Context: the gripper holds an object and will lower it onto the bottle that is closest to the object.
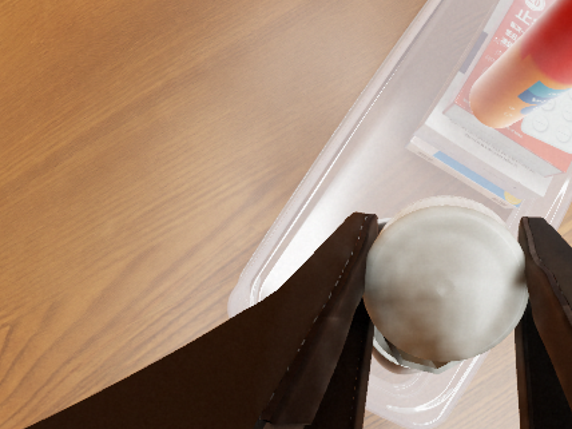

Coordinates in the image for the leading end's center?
(445, 268)

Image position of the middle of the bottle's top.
(434, 325)

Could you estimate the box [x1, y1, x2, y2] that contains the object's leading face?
[371, 195, 520, 335]

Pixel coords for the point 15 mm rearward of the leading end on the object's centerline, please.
(445, 287)

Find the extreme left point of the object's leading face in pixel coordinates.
(371, 264)

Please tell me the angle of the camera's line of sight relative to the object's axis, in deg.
13°

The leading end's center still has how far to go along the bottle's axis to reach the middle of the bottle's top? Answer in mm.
13.1 mm

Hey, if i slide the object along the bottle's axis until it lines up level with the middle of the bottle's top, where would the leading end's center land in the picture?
(432, 262)

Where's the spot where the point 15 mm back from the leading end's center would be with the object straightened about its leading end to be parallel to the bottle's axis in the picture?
(465, 275)

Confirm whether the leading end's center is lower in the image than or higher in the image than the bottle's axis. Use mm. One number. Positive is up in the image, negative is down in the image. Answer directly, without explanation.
14.8

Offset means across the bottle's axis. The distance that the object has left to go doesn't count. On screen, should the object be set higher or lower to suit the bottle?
lower

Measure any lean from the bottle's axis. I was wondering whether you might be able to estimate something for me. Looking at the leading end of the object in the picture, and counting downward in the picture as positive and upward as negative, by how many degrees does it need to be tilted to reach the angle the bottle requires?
+8°

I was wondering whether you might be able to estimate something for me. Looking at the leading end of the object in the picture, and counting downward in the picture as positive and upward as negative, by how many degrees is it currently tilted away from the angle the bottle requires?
-8°

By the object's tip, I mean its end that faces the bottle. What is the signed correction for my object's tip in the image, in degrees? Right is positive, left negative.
-13°
